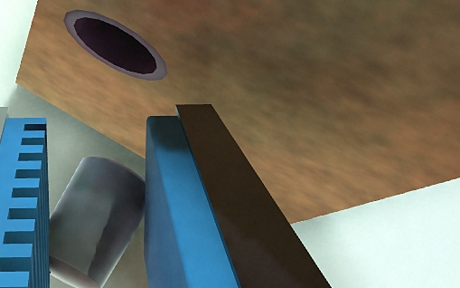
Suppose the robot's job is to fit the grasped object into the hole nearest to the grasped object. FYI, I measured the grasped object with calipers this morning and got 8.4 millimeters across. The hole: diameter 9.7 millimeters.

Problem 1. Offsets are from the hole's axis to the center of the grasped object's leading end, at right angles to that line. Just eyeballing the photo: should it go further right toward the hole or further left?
It should go further left.
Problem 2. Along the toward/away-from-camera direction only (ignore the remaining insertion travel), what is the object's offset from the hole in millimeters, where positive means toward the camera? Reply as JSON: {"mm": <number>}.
{"mm": -2}
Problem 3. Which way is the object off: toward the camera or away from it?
Away from the camera, 2 mm.
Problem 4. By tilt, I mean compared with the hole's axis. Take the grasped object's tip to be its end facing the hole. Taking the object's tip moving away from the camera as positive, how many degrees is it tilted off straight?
4°
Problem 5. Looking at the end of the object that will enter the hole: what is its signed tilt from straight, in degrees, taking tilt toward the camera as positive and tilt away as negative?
-4°
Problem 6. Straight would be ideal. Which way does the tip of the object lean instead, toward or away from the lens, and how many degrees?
Away from the lens, 4°
